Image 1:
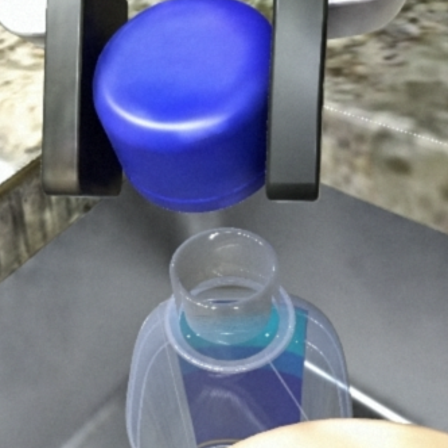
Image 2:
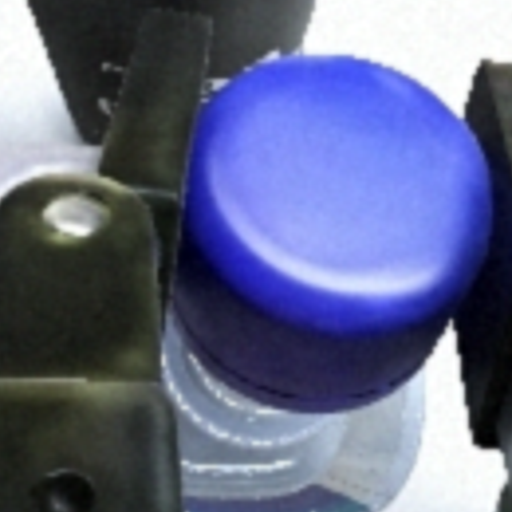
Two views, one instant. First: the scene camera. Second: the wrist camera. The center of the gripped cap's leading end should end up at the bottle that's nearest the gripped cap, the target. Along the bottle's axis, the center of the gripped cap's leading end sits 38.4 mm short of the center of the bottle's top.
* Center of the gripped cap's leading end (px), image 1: (202, 139)
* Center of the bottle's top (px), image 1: (223, 266)
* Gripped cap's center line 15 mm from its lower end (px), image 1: (187, 86)
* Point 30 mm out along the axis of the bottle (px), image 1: (213, 165)
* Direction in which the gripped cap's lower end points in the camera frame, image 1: [0.29, 0.43, 0.85]
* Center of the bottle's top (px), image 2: (270, 326)
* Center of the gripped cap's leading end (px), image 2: (306, 273)
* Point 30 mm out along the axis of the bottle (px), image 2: (287, 304)
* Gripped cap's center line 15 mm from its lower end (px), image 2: (329, 207)
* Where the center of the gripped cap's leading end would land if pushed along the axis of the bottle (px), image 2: (280, 309)
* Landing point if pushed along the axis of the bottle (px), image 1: (216, 274)
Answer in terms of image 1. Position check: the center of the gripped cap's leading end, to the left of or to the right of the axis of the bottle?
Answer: Left
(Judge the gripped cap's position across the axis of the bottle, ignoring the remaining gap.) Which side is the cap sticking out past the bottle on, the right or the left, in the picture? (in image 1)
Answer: left
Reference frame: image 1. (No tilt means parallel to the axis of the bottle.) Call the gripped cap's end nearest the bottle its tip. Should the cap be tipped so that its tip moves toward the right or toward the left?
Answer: Its tip should move toward the left.
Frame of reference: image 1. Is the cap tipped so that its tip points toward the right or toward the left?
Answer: Its tip points toward the right.
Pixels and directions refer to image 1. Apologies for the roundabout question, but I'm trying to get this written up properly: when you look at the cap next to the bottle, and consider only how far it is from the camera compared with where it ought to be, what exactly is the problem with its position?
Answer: It's too close to the camera
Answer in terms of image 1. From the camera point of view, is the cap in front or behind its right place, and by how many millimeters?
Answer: In front, 2.2 mm
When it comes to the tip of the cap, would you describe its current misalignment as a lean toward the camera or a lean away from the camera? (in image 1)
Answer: Away
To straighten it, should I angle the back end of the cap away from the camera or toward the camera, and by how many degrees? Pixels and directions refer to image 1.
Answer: Away from the camera, 18 degrees
